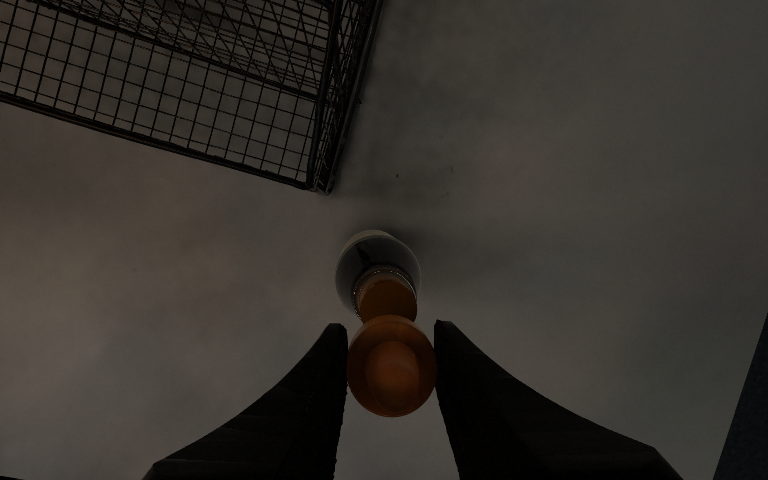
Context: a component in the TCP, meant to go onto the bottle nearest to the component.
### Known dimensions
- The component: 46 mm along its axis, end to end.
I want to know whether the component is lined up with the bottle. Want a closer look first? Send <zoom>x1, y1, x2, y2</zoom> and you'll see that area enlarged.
<zoom>270, 190, 560, 480</zoom>
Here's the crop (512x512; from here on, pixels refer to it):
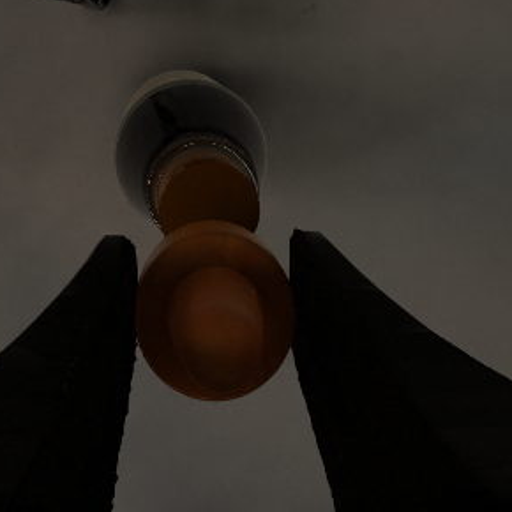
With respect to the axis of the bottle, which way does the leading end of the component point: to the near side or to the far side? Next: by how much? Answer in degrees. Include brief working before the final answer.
If it were straight, the component would be seen about 25° from end-on
It's seen about 10° from end-on
Its back end leans 25 - 10 = 15° to the near side, so its leading end points to the far side
=> Far side, 15 degrees
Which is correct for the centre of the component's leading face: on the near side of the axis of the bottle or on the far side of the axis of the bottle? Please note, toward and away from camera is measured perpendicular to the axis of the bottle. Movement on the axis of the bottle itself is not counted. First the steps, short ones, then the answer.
Leading end at (211, 295), bottle at (209, 212)
Gap along the axis ≈ 20.9 mm
Pushed straight on, it lands at (203, 259)
Its miss has a component of 43.2 px to the far side
Scale that way ≈ 3.91 px/mm
Offset = 43.2 / 3.91 = 11.0 mm
=> Far side
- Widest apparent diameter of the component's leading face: 154 px
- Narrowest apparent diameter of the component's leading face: 147 px
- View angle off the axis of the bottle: 17 degrees
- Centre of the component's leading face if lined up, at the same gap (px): (219, 240)
